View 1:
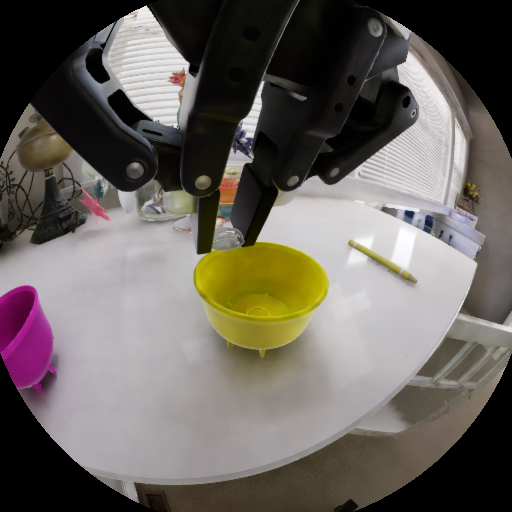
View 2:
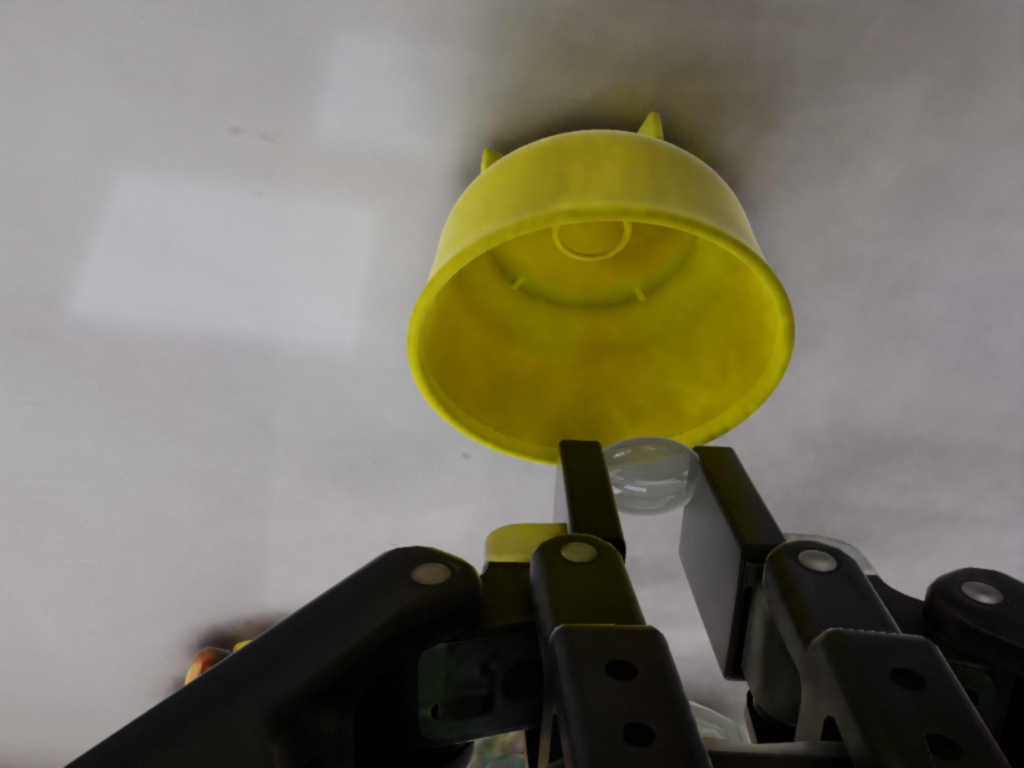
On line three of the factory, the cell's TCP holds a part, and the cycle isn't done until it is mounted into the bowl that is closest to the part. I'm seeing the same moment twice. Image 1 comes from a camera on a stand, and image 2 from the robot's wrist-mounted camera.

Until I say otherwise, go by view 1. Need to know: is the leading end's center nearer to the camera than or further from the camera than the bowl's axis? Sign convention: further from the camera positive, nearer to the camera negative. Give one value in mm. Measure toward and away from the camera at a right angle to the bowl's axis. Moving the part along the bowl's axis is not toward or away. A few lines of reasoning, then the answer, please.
View 1: leading end at [225, 244], bowl at [262, 268]
View 2: leading end at [644, 460], bowl at [598, 360]
Let g be the gap along the axis, d the offset away from view 1's camera, and s the offset to the right in view 1
s ≈ -17.4 mm
In view 1 it looks 10.1 mm out along the axis: 0.85 g + 0.53 d + 0.07 s = 10.1
In view 2 it looks 6.8 mm across the axis (right is positive): -0.54 d - 0.84 s = 6.8
Solving: g = 4.3 mm, d = 14.5 mm
=> 14.5
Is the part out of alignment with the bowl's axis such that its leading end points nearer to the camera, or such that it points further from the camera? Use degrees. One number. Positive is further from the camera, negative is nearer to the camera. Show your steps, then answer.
If it were straight, the part would be seen about 65° from end-on
It's seen about 68° from end-on
Its back end leans 68 - 65 = 3° further from the camera, so its leading end points nearer to the camera
=> -3
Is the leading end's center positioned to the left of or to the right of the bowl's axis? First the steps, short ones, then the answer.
Leading end at [225, 244], bowl at [262, 268]
Gap along the axis ≈ 4.1 mm
Pushed straight in, it lands at [225, 252]
Its miss has a component of 37.1 px to the left
Scale that way ≈ 2.13 px/mm
Offset = 37.1 / 2.13 = 17.4 mm
=> left
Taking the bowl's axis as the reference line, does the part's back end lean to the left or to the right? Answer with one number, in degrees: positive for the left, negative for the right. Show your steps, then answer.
Leading end at [225, 244]
10 mm back along its center line: [224, 225]
If it were straight, that would be at [224, 225]
The difference has a component of 0.4 px to the left
At about 2.1 px/mm, that's 0.4 / 2.1 = 0.2 mm
Its back end leans asin(0.2 / 10) = 1° that way, so its leading end points to the right
=> 1
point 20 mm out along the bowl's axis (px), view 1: [265, 225]
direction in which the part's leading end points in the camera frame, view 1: [-0.03, 0.90, 0.43]
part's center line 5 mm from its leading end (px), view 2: [646, 486]
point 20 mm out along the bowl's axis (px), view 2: [604, 466]
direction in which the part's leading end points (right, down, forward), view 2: [0.02, -0.81, 0.59]
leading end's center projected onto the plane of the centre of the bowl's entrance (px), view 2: [642, 441]
